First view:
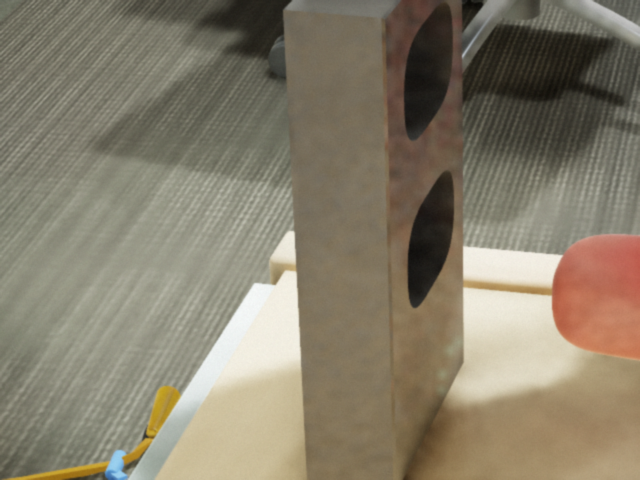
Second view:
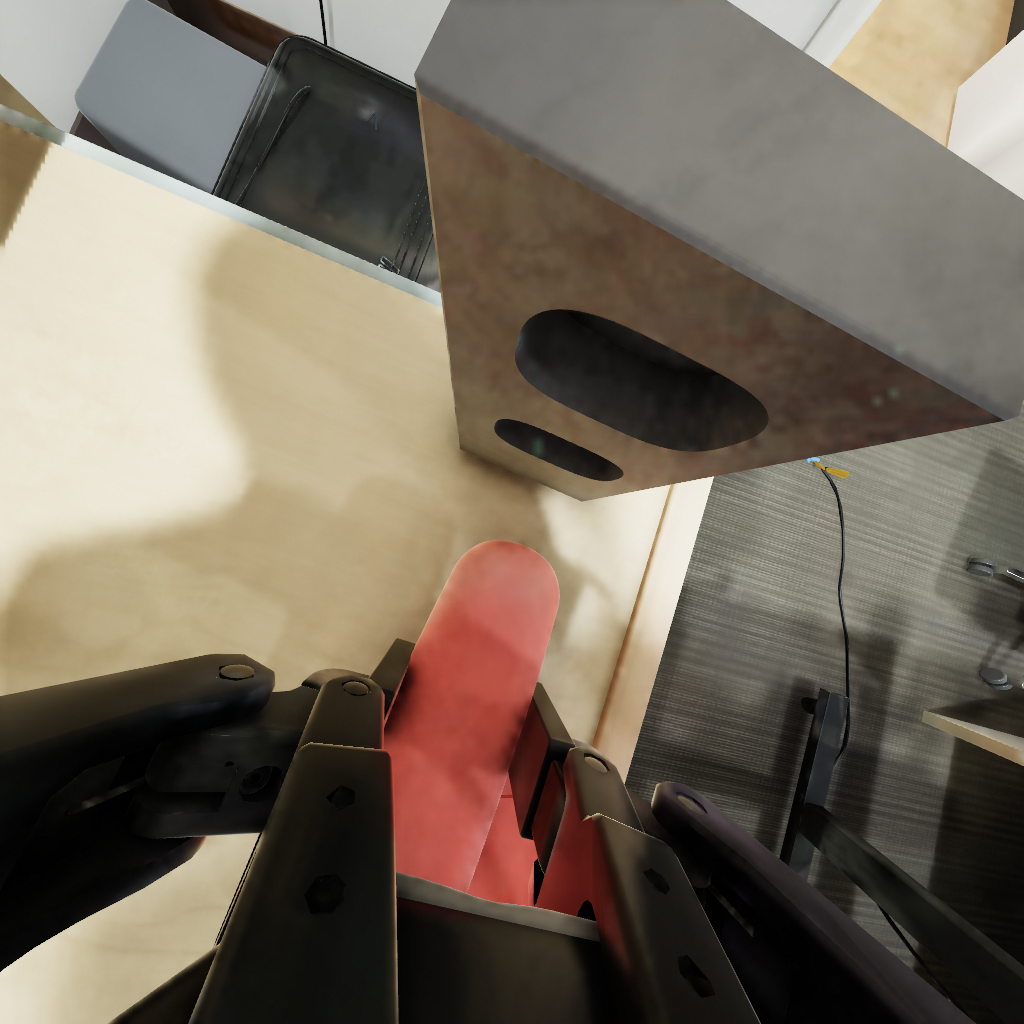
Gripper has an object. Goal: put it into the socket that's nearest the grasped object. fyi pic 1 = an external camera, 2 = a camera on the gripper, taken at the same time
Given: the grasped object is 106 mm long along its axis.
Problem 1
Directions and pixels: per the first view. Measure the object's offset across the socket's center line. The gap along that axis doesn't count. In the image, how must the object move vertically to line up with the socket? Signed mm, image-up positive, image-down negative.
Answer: +7.7 mm
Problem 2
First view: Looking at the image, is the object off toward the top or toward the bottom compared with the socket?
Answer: It's off toward the bottom of the image.
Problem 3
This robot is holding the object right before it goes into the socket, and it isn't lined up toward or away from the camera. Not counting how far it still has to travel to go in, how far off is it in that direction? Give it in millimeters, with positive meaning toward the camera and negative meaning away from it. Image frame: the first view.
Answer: -6.9 mm
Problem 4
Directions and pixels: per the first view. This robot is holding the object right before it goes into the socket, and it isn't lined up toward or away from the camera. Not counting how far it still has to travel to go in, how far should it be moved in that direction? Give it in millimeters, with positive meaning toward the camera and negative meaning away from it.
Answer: +6.9 mm
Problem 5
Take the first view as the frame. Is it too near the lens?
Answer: No
